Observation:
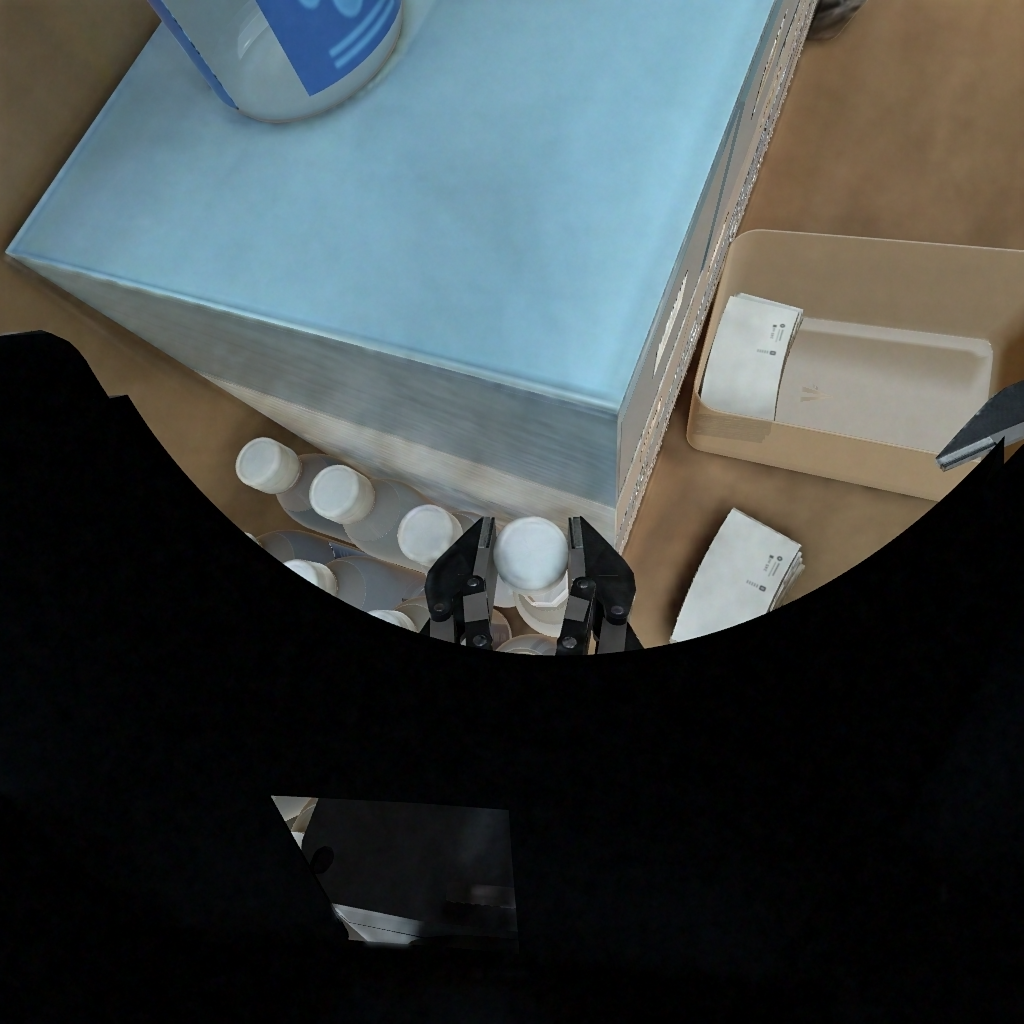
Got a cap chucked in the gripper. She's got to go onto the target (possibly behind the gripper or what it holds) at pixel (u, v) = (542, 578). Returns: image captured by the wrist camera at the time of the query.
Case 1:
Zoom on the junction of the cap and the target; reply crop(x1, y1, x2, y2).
crop(480, 480, 620, 620)
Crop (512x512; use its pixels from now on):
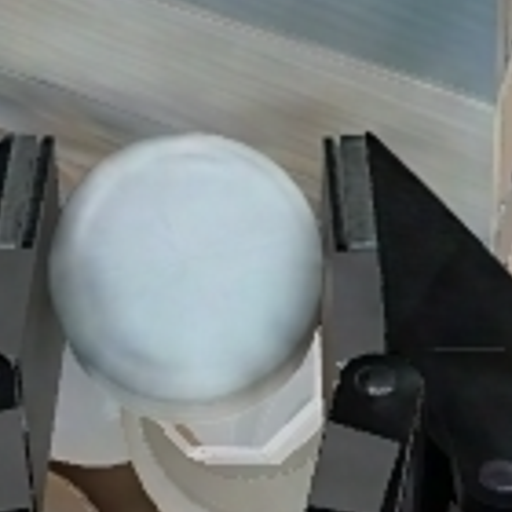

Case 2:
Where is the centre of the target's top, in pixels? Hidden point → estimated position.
(228,361)

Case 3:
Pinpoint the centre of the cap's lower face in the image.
(189,292)

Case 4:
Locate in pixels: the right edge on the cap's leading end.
(322,292)

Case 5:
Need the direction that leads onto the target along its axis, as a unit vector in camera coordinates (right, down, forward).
[0.21, 0.26, 0.94]

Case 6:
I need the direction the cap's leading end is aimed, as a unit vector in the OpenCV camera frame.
[0.07, 0.31, 0.95]

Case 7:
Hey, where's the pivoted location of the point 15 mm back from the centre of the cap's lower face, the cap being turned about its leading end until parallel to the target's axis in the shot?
(167,272)

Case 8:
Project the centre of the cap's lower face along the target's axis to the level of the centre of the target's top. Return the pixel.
(214,315)

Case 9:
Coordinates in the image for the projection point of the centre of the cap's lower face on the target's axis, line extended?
(204,342)

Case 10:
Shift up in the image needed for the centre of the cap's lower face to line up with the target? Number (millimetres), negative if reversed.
-6.2

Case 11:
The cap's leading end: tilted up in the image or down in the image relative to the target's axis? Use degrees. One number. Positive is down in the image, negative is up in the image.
+3
